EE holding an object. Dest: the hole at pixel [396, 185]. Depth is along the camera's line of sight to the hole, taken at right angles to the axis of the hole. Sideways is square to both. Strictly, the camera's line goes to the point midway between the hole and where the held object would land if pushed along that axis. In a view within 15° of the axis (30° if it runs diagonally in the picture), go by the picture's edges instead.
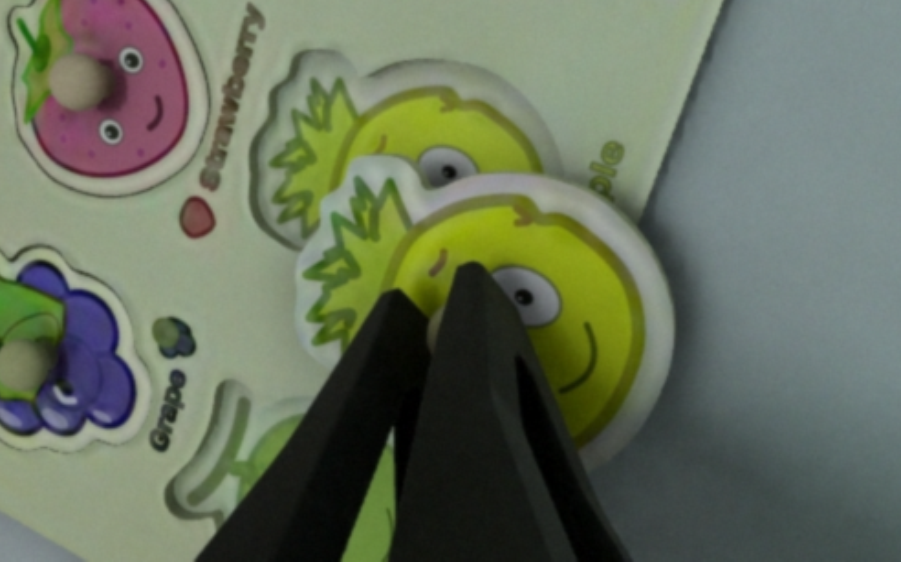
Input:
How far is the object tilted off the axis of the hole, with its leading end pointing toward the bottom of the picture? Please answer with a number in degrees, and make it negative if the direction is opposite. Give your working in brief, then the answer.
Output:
Leading end at (475, 309)
10 mm back along its center line: (457, 326)
If it were straight, that would be at (458, 325)
The difference has a component of 0.2 px toward the bottom of the picture
At about 6.39 px/mm, that's 0.2 / 6.39 = 0.0 mm
Its back end leans asin(0.0 / 10) = 0° that way
Answer: 0

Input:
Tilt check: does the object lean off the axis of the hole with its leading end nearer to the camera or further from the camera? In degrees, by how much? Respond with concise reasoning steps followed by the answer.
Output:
Leading end at (475, 309)
10 mm back along its center line: (457, 326)
If it were straight, that would be at (458, 325)
The difference has a component of 0.3 px further from the camera
At about 5.86 px/mm, that's 0.3 / 5.86 = 0.1 mm
Its back end leans asin(0.1 / 10) = 1° that way, so its leading end points nearer to the camera
Answer: nearer, 1°

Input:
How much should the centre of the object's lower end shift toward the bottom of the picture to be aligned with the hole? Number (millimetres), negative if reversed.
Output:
-26.5

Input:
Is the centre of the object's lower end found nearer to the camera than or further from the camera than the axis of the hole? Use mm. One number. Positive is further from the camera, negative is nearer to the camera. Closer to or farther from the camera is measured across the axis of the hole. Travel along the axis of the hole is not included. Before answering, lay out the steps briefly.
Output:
Leading end at (475, 309), hole at (396, 185)
Gap along the axis ≈ 18.7 mm
Pushed straight in, it lands at (502, 284)
Its miss has a component of 42.2 px nearer to the camera
Scale that way ≈ 4.89 px/mm
Offset = 42.2 / 4.89 = 8.6 mm
Answer: -8.6

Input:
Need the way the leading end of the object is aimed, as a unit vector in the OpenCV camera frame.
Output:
[0.33, -0.14, 0.94]
